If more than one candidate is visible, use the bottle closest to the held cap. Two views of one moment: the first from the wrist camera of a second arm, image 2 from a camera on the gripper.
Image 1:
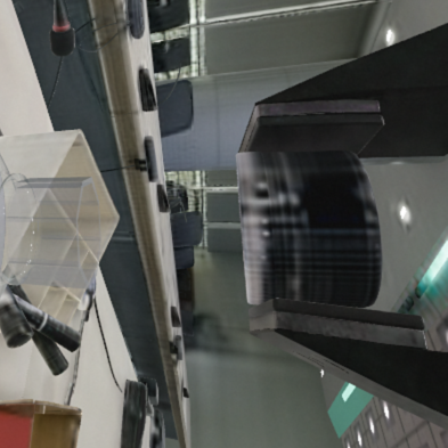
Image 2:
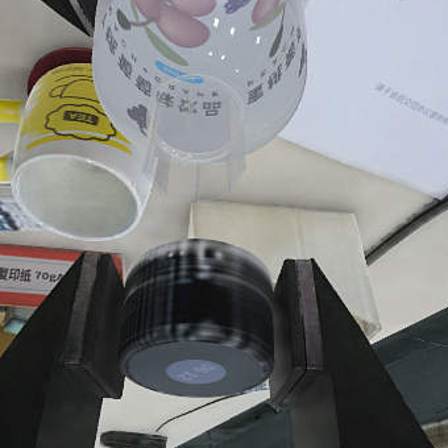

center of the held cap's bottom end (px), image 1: [241, 226]
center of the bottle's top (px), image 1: [90, 230]
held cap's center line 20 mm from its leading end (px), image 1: [358, 227]
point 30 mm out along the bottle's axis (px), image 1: [232, 234]
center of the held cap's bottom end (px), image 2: [199, 285]
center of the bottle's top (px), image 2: [193, 170]
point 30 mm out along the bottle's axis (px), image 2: [188, 270]
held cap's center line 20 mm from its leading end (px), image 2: [195, 371]
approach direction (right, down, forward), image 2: [0.02, -0.85, 0.52]
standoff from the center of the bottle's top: 32.0 mm
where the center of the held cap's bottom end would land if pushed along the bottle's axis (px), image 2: [203, 179]
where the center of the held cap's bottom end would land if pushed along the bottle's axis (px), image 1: [93, 223]
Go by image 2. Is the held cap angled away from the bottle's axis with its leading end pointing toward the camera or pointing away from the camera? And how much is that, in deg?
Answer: away, 5°
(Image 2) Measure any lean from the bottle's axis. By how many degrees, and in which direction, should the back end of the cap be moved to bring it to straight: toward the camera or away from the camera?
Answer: 5°, away from the camera
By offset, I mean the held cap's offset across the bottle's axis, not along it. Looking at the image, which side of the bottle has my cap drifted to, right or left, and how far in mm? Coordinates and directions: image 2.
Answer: Right, 2.6 mm
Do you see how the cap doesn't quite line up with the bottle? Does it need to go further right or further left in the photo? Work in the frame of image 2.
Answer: It needs to go further left.
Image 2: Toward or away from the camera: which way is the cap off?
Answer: Away from the camera
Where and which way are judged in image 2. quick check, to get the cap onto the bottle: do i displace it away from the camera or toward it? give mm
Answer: toward the camera, 3.0 mm
